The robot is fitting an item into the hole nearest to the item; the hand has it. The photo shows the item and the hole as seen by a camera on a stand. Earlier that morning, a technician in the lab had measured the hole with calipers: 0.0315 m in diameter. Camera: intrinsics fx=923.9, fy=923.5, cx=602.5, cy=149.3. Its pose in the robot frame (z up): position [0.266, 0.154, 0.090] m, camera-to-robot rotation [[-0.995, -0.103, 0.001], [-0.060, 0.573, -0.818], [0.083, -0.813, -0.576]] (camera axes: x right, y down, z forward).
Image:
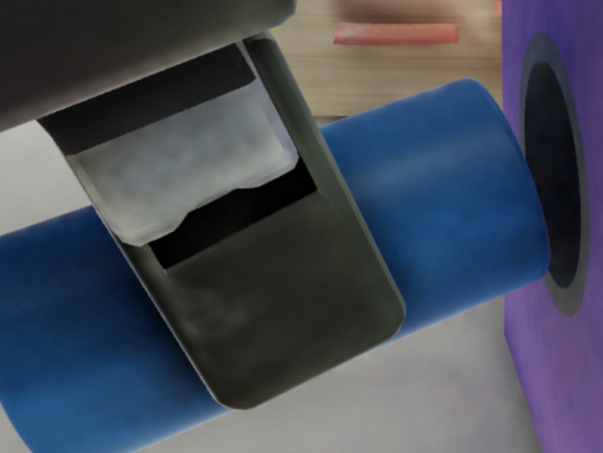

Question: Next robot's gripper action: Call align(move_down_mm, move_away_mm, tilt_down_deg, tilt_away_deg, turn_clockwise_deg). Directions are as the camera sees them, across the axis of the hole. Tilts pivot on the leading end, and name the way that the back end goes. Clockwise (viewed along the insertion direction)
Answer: align(0.3, -0.1, -14, 3, 0)
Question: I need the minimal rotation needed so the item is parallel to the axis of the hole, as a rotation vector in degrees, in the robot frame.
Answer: [3, -9, -11]
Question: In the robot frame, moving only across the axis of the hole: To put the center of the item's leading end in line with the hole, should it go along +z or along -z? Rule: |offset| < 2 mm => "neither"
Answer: neither
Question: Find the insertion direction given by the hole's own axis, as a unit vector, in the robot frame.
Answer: [-0.94, -0.34, 0.00]
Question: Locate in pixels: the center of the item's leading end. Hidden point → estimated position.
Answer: (507, 176)
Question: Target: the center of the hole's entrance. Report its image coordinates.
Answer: (549, 174)
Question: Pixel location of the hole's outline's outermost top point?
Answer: (537, 60)
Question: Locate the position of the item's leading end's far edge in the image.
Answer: (486, 180)
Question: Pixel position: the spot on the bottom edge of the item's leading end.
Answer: (544, 276)
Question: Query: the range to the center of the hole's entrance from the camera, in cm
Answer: 12.7 cm
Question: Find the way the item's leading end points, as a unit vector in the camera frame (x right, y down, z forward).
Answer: [0.89, -0.34, 0.32]
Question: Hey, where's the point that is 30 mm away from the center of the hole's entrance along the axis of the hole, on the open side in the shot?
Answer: (322, 199)
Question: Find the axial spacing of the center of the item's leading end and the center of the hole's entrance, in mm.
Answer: 5.9 mm
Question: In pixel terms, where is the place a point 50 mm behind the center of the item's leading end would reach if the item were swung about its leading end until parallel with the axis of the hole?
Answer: (99, 221)
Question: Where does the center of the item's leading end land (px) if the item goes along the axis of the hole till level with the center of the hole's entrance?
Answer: (549, 172)
